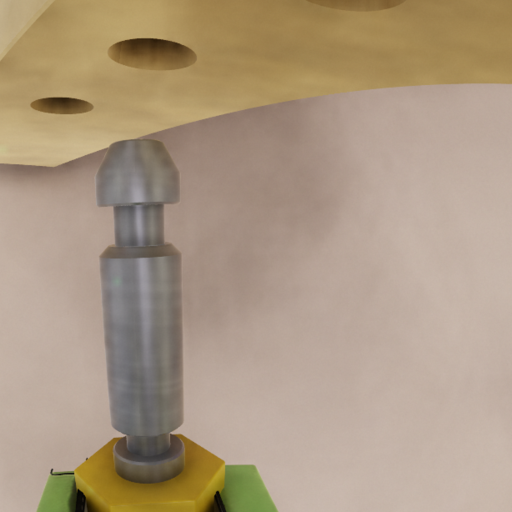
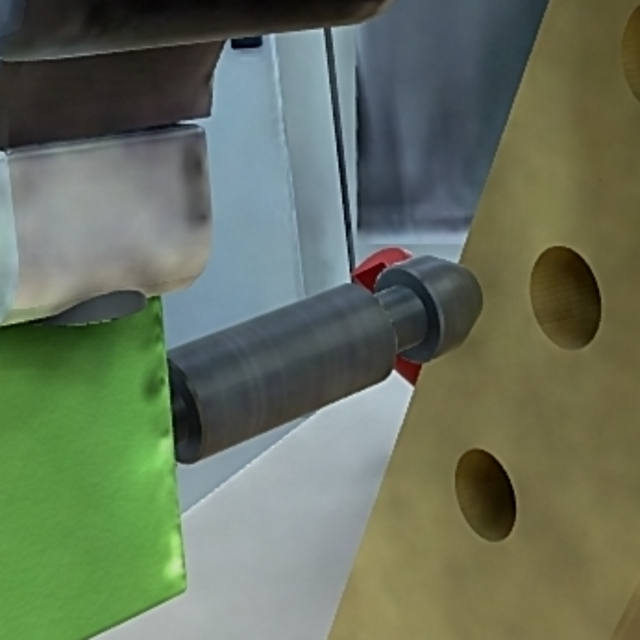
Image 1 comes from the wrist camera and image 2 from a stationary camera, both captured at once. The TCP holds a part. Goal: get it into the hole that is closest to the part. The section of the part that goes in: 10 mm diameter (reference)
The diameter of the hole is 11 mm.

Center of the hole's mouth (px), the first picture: (152, 55)
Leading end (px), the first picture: (136, 142)
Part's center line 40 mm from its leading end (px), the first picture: (148, 446)
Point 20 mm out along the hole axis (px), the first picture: (138, 201)
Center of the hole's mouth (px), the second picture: (564, 298)
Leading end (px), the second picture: (462, 292)
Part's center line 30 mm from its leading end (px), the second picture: (224, 388)
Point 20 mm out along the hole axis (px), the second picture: (411, 334)
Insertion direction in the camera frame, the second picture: [0.80, -0.20, 0.57]
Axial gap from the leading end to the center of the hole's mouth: 1.29 cm
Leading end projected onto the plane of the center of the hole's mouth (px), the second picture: (558, 270)
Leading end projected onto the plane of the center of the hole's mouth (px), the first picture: (146, 46)
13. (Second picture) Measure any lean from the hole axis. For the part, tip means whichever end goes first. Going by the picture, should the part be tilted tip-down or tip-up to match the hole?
tip-down
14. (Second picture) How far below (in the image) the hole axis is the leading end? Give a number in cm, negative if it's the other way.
-0.29
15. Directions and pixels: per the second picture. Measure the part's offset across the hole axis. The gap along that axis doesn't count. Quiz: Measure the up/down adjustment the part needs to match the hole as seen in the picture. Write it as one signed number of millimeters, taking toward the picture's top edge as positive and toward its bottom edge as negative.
-2.9 mm
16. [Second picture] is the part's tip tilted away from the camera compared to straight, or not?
yes
